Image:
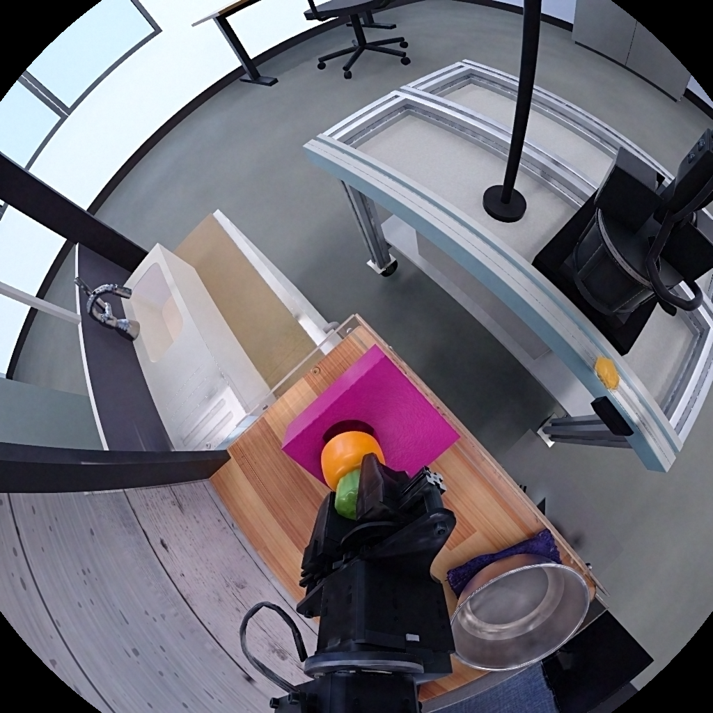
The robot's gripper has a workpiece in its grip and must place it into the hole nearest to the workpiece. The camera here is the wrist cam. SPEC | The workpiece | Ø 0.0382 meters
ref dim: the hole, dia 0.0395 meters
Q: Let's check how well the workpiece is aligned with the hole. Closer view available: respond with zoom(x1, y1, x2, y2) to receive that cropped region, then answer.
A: zoom(270, 390, 390, 510)
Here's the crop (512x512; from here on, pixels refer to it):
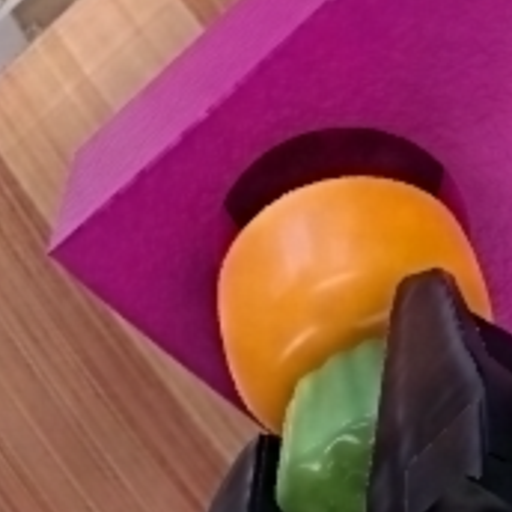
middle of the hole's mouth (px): (341, 242)
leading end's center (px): (342, 270)
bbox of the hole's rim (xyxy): [213, 127, 469, 348]
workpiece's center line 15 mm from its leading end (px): (361, 342)
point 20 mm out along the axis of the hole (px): (352, 311)
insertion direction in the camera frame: [-0.09, -0.21, 0.97]
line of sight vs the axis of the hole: 29°
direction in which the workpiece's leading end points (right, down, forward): [-0.20, -0.42, 0.89]
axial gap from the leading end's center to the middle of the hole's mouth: 7 mm
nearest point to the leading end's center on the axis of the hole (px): (345, 266)
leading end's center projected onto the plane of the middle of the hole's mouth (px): (338, 247)
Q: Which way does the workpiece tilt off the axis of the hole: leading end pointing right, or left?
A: left
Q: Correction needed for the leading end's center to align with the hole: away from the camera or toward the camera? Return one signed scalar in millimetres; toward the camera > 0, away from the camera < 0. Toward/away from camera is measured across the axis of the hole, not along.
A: 1
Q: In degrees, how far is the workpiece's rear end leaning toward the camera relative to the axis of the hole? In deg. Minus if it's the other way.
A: -14
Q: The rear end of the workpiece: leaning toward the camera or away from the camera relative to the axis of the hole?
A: away
